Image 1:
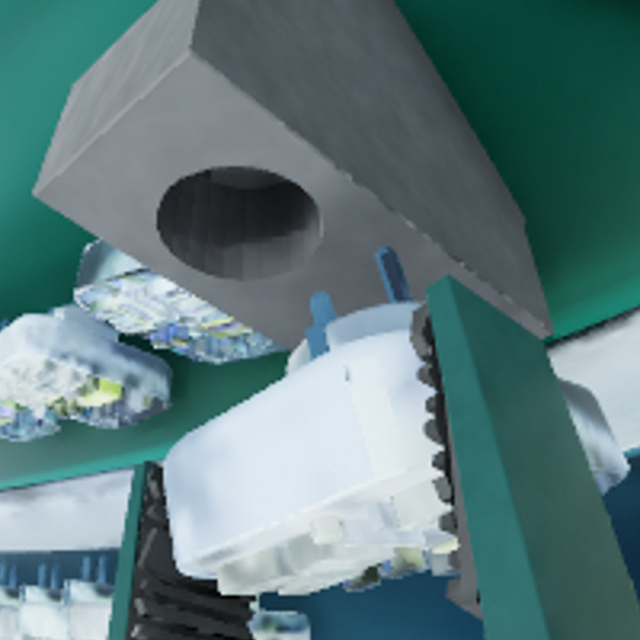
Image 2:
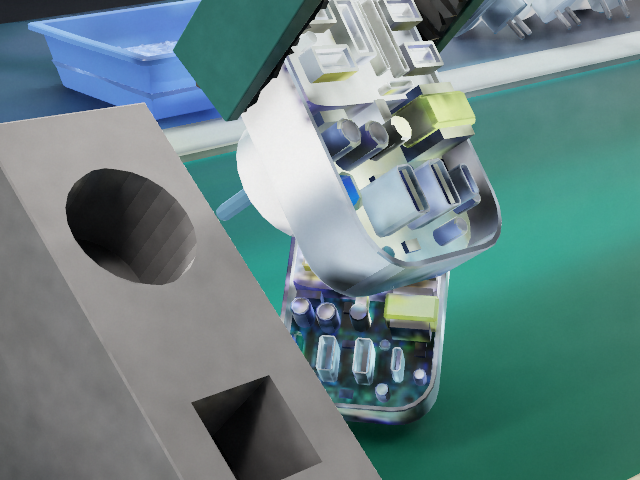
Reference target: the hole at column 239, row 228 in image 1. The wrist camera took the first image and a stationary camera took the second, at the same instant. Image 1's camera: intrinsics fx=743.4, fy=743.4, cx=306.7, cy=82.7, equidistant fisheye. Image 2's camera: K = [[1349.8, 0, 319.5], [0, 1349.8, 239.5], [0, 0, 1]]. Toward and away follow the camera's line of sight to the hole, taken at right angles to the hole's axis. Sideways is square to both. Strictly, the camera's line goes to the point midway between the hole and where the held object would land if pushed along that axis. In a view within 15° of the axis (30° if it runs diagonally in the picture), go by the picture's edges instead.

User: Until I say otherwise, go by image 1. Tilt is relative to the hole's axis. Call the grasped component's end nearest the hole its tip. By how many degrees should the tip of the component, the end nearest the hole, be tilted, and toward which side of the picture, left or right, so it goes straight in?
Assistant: 11° to the right

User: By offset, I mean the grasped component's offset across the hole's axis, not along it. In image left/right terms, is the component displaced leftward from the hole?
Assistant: No

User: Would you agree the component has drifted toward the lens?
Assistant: Yes

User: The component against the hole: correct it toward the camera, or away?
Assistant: away

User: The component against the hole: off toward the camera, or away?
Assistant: toward the camera

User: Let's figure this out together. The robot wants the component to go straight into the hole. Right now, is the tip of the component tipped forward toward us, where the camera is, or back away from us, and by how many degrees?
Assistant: Forward toward us, 6 degrees.

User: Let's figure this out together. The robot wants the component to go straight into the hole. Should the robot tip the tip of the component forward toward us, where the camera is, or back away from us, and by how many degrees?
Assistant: Back away from us, 6 degrees.

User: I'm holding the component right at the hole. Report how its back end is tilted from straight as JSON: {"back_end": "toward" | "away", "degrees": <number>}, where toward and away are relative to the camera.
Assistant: {"back_end": "away", "degrees": 6}
